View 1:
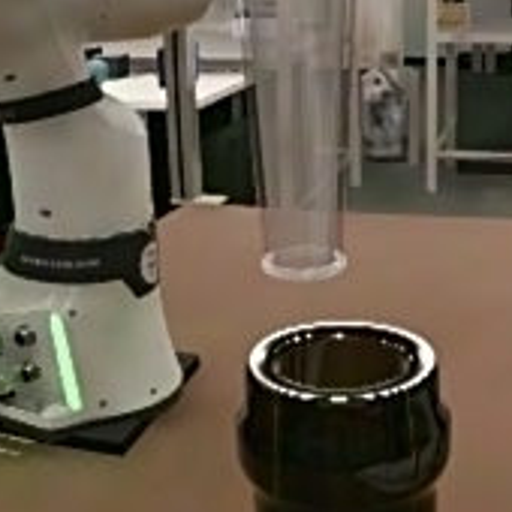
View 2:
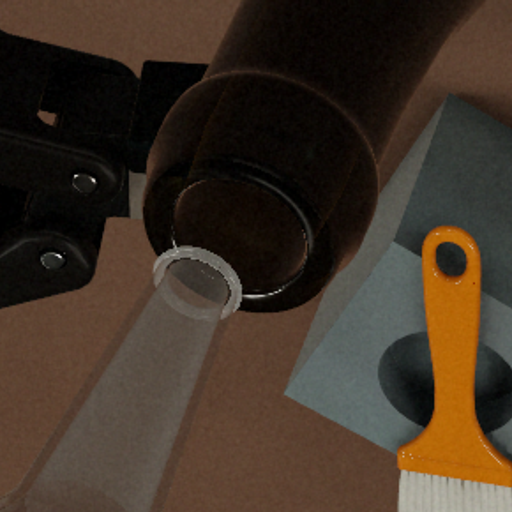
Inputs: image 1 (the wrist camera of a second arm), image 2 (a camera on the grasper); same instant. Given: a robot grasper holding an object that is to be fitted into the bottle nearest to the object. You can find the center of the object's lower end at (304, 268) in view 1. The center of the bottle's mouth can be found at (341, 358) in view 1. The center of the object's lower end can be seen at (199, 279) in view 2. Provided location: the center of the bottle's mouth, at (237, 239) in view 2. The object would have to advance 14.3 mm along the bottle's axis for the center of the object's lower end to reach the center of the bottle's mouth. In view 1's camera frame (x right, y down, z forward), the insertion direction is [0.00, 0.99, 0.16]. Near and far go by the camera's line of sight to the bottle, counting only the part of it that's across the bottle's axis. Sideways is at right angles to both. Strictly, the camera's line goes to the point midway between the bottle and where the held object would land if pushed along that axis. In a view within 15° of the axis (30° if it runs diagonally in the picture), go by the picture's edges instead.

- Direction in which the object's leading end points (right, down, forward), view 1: [0.00, 0.99, 0.17]
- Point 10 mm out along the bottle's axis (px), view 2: (215, 286)
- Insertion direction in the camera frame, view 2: [0.25, -0.75, 0.62]
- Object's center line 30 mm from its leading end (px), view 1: (297, 58)
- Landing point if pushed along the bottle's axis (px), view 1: (307, 359)
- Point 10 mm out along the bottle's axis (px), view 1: (339, 295)
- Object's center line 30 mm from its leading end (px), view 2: (119, 441)
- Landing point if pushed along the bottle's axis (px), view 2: (232, 211)
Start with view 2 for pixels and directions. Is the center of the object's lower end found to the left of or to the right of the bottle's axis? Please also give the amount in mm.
Left, 2.2 mm
